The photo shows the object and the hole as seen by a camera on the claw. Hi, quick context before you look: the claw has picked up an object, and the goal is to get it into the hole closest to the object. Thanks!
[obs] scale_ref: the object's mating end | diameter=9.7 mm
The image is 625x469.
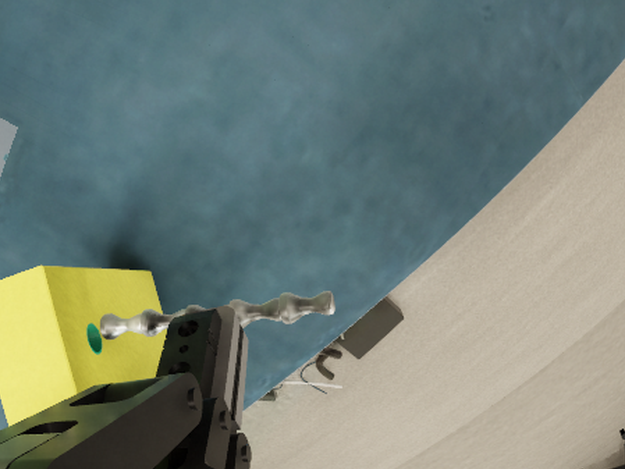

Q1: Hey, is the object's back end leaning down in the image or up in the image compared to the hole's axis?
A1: Down

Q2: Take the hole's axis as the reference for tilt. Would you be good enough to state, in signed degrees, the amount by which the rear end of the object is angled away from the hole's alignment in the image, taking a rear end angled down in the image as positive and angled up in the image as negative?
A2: +8°

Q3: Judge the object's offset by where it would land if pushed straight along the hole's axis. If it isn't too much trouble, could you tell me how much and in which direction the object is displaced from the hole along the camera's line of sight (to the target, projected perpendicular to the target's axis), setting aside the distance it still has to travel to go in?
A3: 3 mm toward the camera

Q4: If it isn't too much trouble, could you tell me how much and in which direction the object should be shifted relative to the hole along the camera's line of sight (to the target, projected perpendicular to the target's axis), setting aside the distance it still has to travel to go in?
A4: 3 mm away from the camera

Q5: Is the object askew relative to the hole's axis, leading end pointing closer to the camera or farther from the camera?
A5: Farther

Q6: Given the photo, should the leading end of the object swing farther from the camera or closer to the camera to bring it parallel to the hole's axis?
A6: Closer

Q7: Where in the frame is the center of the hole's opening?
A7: (94, 338)

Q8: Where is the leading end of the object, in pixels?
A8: (106, 327)

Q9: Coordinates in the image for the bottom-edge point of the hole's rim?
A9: (98, 352)

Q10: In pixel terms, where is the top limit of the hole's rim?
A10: (90, 325)

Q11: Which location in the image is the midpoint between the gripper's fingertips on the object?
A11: (208, 341)

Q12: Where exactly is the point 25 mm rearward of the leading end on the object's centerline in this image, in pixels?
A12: (165, 321)

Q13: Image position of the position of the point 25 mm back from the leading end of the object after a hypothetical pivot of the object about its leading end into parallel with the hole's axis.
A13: (168, 309)

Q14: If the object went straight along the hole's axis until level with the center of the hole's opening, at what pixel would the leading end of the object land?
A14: (89, 331)
